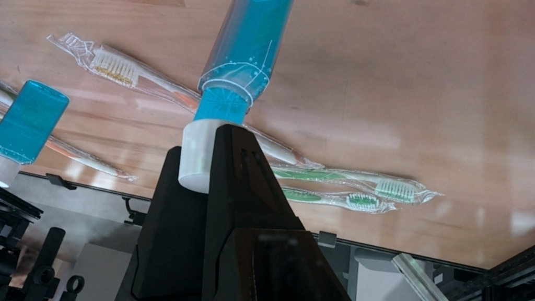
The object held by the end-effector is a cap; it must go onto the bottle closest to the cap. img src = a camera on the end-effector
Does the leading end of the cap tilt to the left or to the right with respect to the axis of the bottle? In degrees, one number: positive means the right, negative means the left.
-12
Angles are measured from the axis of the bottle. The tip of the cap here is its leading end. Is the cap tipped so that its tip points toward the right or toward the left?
Its tip points toward the left.
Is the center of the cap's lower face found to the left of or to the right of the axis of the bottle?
right
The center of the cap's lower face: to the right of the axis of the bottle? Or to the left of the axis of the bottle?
right
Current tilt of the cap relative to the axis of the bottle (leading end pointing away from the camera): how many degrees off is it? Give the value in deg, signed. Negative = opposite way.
-1
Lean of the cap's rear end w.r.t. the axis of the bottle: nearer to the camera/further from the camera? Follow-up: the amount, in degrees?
further, 1 degree
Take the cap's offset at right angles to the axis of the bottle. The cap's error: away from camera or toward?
Toward the camera.
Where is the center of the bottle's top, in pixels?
(214, 131)
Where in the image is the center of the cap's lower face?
(217, 134)
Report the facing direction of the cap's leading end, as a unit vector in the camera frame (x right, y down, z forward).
[0.04, -0.92, 0.38]
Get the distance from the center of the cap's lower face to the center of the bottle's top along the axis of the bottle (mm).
5.2 mm
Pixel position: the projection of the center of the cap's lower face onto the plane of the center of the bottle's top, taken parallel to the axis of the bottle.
(222, 121)
